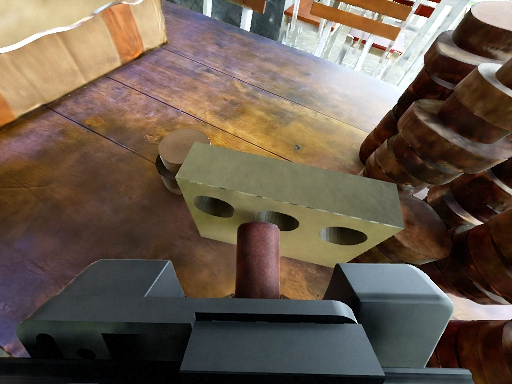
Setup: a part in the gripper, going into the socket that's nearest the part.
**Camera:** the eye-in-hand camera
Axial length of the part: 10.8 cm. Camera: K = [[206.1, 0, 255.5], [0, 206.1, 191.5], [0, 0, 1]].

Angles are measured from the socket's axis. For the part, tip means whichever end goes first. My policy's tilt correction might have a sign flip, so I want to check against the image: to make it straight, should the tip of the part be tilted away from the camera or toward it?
The tip should be tilted away from the camera.
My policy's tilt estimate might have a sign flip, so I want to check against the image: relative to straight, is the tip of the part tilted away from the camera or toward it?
The tip is tilted toward the camera.
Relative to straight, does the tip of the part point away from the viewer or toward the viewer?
toward
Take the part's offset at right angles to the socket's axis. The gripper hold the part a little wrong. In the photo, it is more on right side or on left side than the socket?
Left side
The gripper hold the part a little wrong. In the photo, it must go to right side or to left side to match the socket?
Right side
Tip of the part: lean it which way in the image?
Right
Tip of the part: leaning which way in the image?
Left
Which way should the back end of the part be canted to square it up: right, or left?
It should be canted left.
